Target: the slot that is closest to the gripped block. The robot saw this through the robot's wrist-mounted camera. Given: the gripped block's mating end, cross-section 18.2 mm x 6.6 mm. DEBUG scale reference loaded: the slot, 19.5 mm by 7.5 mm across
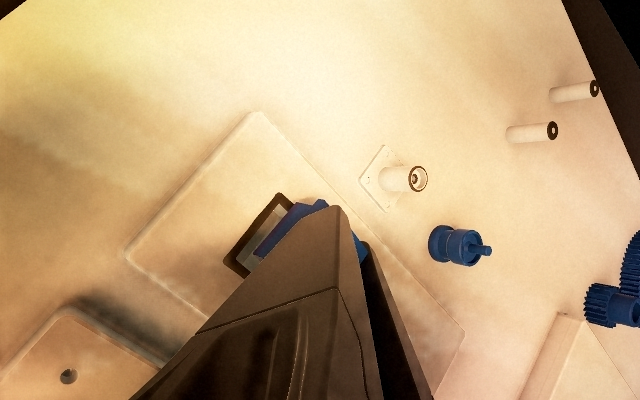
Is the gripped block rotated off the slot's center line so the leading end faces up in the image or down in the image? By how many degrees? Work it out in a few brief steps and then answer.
Leading end at x=282, y=235
10 mm back along its center line: x=304, y=242
If it were straight, that would be at x=301, y=239
The difference has a component of 2.0 px down in the image
At about 4.09 px/mm, that's 2.0 / 4.09 = 0.5 mm
Its tail end leans asin(0.5 / 10) = 3° that way, so its leading end points up in the image
Answer: Up, 3°
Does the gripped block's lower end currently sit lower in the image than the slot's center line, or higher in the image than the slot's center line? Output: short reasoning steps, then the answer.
Leading end at x=282, y=235, slot at x=267, y=238
Gap along the axis ≈ 4.6 mm
Pushed straight in, it lands at x=274, y=233
Its miss has a component of 6.8 px up in the image
Scale that way ≈ 3.69 px/mm
Offset = 6.8 / 3.69 = 1.8 mm
Answer: Higher
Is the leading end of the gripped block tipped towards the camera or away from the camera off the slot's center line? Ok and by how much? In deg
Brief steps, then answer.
If it were straight, the gripped block would be seen about 28° from end-on
It's seen about 35° from end-on
Its tail end leans 35 - 28 = 7° away from the camera, so its leading end points towards the camera
Answer: Towards, 7°
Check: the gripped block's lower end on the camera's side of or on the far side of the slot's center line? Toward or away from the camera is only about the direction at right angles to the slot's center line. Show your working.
Leading end at x=282, y=235, slot at x=267, y=238
Gap along the axis ≈ 4.6 mm
Pushed straight in, it lands at x=274, y=233
Its miss has a component of 5.8 px away from the camera
Scale that way ≈ 3.28 px/mm
Offset = 5.8 / 3.28 = 1.8 mm
Answer: Far side
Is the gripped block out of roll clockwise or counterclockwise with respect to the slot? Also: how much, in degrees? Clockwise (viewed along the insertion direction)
Clockwise, 3°
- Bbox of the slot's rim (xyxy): [234, 202, 297, 275]
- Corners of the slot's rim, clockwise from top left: x=279, y=202, x=297, y=219, x=254, y=275, x=234, y=258
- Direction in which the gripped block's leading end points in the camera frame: [-0.62, -0.12, 0.78]
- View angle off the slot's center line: 26°
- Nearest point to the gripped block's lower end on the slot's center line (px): x=274, y=240
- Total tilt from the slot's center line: 7°
